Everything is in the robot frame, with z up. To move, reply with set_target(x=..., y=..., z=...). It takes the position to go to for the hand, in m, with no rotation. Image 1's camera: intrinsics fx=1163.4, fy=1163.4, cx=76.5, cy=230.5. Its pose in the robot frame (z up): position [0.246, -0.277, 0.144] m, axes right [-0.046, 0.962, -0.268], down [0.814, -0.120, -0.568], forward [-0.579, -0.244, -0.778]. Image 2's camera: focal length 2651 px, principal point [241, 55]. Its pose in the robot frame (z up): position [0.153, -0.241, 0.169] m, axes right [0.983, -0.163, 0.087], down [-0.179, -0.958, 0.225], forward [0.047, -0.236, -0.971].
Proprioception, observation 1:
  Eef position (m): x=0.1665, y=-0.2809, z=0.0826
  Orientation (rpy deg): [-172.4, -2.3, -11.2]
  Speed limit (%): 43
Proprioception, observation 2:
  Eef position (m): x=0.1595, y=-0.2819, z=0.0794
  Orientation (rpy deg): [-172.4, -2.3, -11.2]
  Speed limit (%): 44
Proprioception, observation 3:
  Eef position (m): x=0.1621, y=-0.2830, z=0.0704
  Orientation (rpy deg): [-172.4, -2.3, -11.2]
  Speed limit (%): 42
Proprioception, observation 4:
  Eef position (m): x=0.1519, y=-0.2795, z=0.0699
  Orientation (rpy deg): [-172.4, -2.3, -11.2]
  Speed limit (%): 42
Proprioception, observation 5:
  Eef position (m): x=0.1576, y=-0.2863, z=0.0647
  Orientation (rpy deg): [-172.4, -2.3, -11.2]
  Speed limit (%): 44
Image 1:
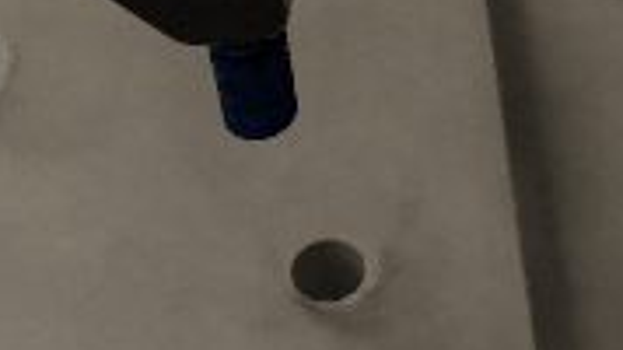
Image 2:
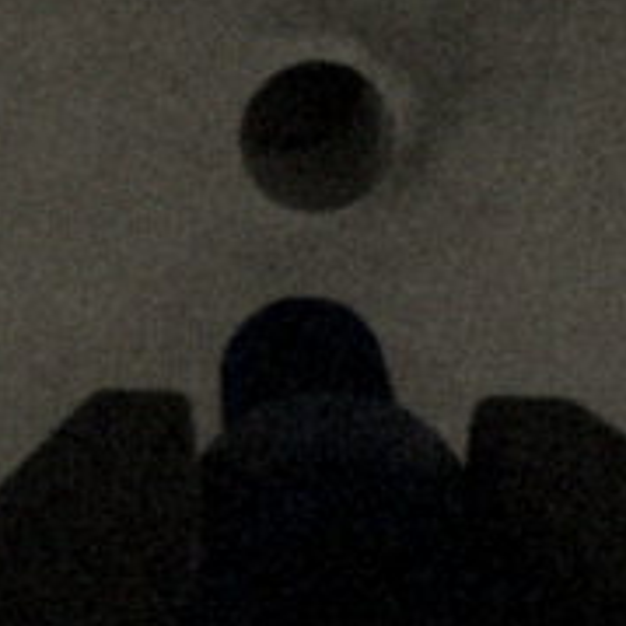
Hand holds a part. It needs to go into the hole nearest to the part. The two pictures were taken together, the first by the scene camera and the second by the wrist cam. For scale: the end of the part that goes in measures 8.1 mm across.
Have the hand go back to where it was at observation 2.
set_target(x=0.1595, y=-0.2819, z=0.0794)

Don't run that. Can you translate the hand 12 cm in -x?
set_target(x=0.0376, y=-0.2863, z=0.0647)

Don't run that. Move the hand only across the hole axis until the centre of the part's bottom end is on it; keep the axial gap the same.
set_target(x=0.1621, y=-0.2818, z=0.0647)
